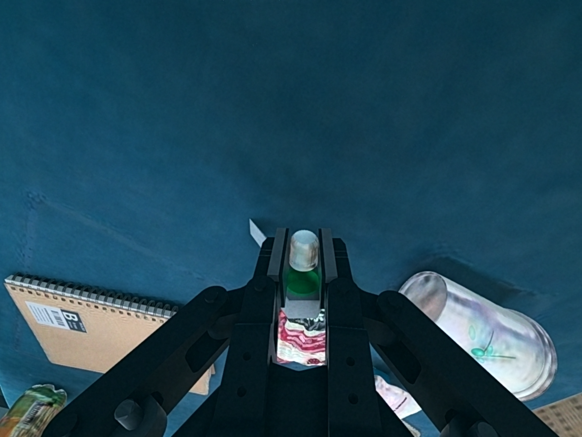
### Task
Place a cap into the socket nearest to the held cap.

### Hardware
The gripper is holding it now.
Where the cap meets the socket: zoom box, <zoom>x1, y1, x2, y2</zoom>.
<zoom>250, 210, 350, 310</zoom>
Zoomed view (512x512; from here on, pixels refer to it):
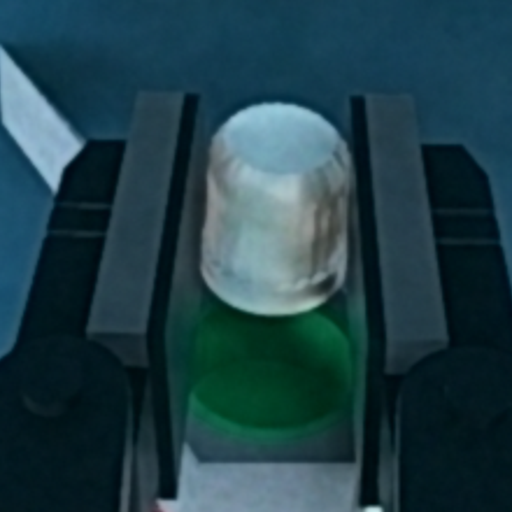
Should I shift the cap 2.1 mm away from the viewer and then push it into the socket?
Not yet. That move goes the wrong way. Move the cap 2.1 mm toward the viewer. Then push it straight in.
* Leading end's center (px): (273,263)
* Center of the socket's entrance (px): (268,360)
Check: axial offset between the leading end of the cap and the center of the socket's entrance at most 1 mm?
No
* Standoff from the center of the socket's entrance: 13.1 mm
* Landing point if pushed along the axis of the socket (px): (265,346)
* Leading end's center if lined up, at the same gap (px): (276,276)
